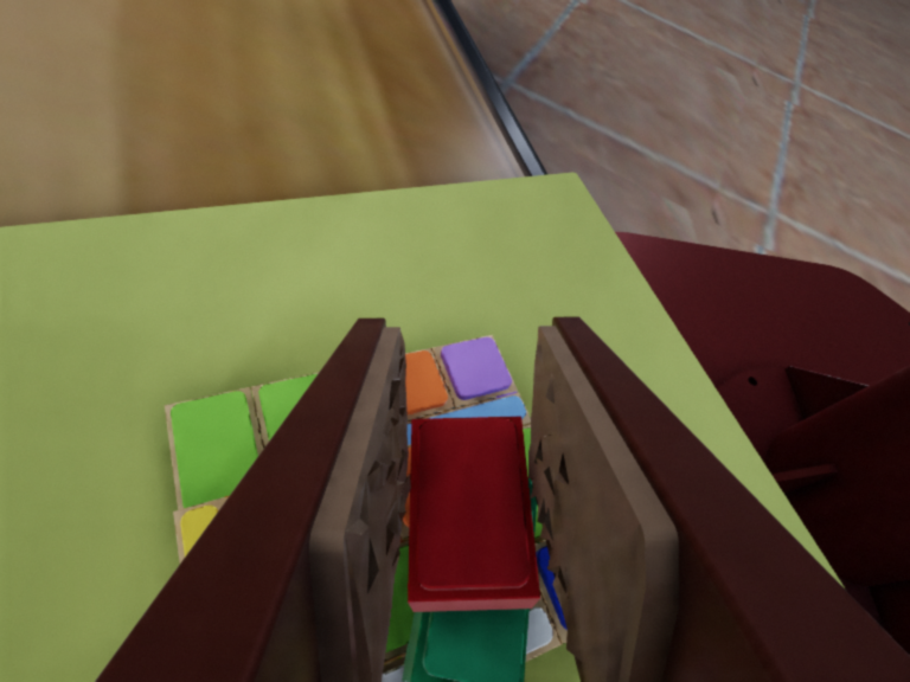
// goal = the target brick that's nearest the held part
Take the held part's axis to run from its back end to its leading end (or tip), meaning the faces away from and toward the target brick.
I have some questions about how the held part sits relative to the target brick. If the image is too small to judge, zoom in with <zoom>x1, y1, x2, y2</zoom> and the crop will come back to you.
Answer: <zoom>250, 242, 690, 682</zoom>
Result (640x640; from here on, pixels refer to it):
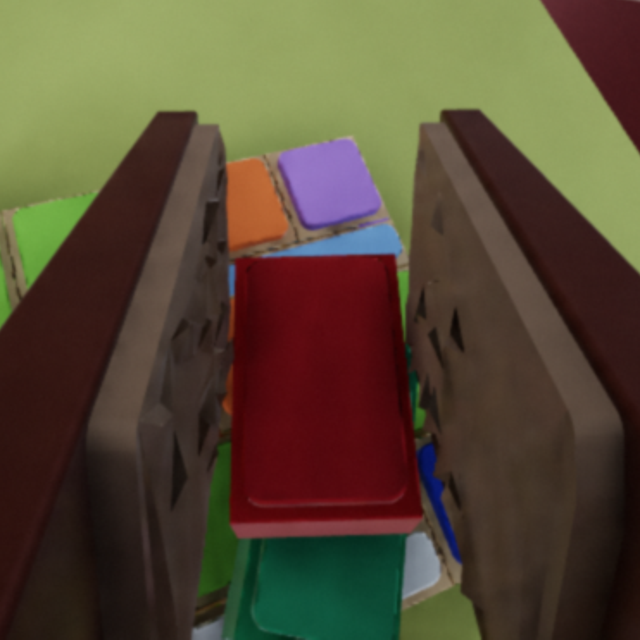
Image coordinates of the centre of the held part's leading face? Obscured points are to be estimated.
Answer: [318, 404]
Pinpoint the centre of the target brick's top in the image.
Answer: [343, 472]
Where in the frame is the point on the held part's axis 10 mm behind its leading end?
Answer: [320, 374]
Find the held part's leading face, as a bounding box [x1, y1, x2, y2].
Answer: [237, 291, 409, 538]
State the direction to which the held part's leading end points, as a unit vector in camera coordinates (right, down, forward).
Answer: [0.01, 0.55, 0.83]
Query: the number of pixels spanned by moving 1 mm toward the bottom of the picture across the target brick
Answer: 10.5
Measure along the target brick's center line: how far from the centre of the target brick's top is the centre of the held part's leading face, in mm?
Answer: 4.5 mm
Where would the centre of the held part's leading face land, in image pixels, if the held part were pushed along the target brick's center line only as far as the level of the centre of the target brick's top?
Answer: [308, 414]
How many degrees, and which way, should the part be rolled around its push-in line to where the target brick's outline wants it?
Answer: 11° clockwise.
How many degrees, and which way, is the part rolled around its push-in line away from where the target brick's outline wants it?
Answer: 11° counterclockwise.
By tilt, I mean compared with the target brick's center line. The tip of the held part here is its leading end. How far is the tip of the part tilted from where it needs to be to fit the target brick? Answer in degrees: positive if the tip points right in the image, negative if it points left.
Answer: +13°
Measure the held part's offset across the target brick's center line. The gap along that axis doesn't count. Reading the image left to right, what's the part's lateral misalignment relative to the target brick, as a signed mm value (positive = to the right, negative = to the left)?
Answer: -3.6 mm
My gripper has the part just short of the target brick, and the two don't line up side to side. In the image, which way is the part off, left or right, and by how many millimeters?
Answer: Left, 3.6 mm
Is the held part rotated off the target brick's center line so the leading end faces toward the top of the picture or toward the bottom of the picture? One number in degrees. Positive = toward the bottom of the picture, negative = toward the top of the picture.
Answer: +1
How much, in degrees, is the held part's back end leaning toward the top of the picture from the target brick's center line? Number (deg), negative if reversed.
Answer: +1
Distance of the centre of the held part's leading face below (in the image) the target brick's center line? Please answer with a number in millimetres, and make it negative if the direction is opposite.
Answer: -5.5
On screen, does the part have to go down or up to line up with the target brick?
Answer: Down
